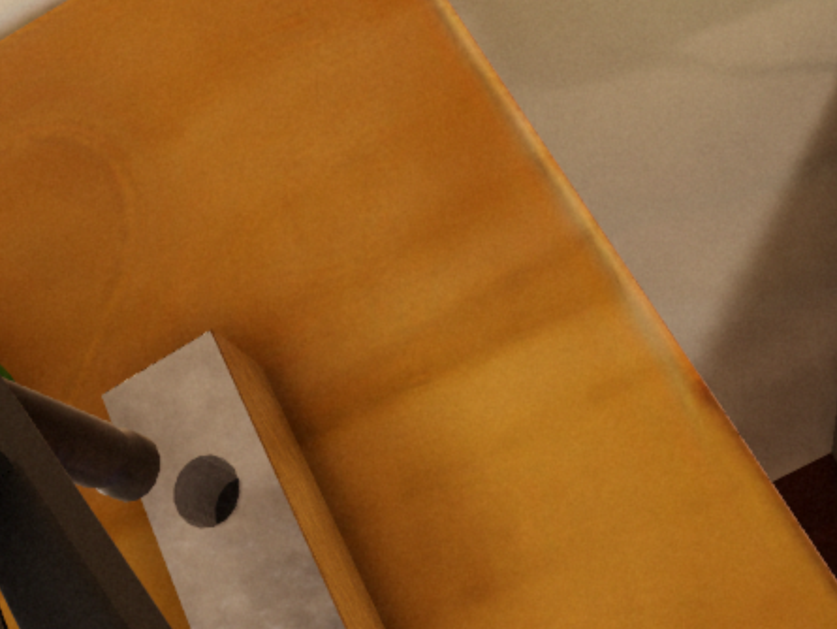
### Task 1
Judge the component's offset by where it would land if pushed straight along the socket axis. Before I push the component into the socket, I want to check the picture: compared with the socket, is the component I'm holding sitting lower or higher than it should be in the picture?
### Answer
lower
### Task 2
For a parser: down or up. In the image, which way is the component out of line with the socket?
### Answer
down
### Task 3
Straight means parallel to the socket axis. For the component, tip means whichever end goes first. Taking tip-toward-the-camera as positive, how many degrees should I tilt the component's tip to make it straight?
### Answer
-6 degrees
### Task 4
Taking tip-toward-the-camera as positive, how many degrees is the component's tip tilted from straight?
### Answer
6 degrees
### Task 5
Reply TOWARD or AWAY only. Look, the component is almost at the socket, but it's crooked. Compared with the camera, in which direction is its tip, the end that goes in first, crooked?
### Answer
TOWARD
